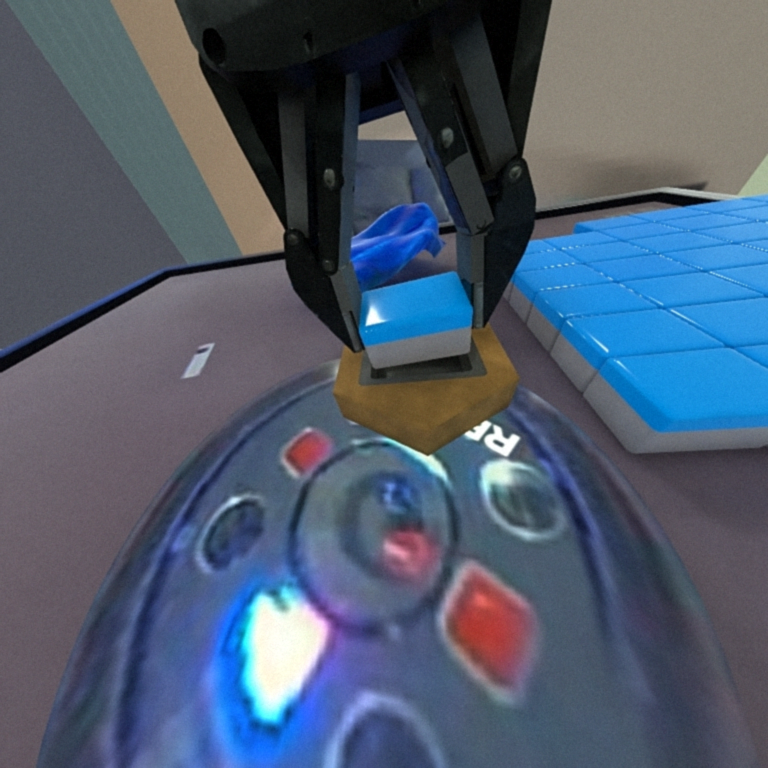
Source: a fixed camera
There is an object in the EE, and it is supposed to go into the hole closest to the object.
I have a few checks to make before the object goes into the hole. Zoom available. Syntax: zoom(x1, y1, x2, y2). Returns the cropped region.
zoom(330, 240, 530, 440)
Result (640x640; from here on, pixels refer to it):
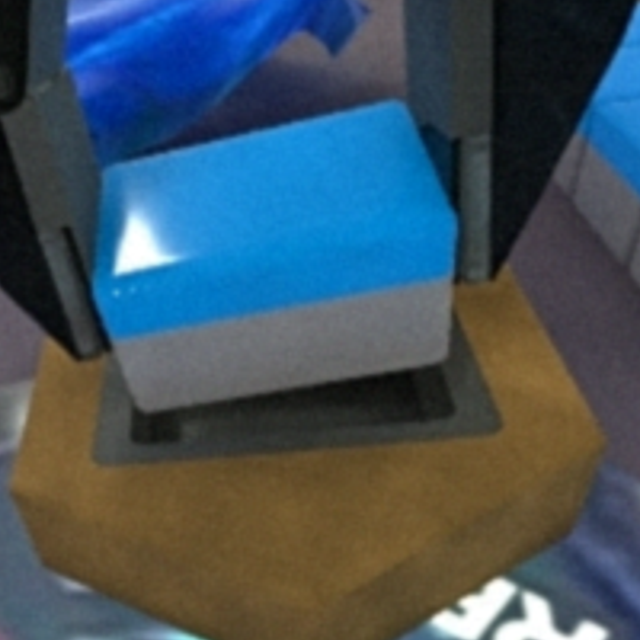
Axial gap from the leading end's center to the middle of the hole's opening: 0.9 cm
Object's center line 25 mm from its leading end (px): (257, 198)

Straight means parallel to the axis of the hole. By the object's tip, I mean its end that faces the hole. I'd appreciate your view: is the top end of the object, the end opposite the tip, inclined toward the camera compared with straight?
Yes
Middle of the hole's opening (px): (280, 358)
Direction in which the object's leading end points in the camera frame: [0.23, 0.61, 0.76]
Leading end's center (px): (277, 320)

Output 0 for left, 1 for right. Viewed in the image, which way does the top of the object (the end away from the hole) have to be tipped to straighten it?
1

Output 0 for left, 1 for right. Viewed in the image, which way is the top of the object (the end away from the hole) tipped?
0
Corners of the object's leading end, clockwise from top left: (142, 285), (402, 232), (450, 366), (138, 418)
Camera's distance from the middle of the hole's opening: 14.1 cm
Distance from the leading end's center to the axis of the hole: 0.0 cm
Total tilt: 8 degrees
